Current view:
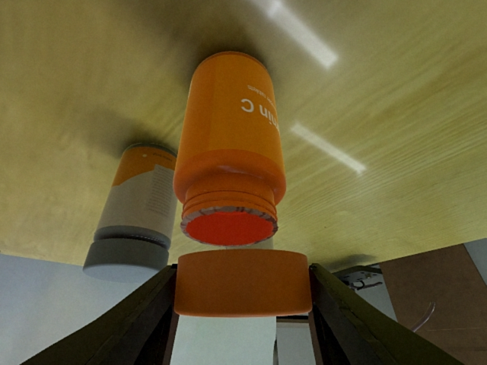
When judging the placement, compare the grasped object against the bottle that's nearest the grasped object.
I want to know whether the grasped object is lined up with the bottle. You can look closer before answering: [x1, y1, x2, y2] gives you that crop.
[120, 130, 340, 350]
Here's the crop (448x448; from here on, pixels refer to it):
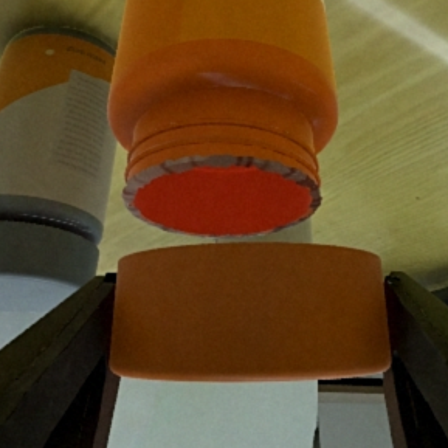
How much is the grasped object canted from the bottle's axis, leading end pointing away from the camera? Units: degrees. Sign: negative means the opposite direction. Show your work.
Leading end at (249,262)
10 mm back along its center line: (250,318)
If it were straight, that would be at (250,317)
The difference has a component of 1.9 px away from the camera
At about 1.11 px/mm, that's 1.9 / 1.11 = 1.7 mm
Its back end leans asin(1.7 / 10) = 10° that way, so its leading end points towards the camera
So: -10
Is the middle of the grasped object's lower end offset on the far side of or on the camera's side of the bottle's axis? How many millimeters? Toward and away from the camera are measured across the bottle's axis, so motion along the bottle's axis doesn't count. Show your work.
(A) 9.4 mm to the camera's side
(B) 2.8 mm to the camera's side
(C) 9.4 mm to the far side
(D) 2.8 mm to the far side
Leading end at (249,262), bottle at (223,206)
Gap along the axis ≈ 10.7 mm
Pushed straight on, it lands at (248,211)
Its miss has a component of 5.3 px away from the camera
Scale that way ≈ 1.89 px/mm
Offset = 5.3 / 1.89 = 2.8 mm
So: D
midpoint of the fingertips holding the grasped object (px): (250,299)
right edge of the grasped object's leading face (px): (376,261)
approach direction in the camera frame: [-0.02, -0.83, 0.56]
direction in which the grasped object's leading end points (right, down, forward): [-0.01, -0.91, 0.42]
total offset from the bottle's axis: 6.0 mm
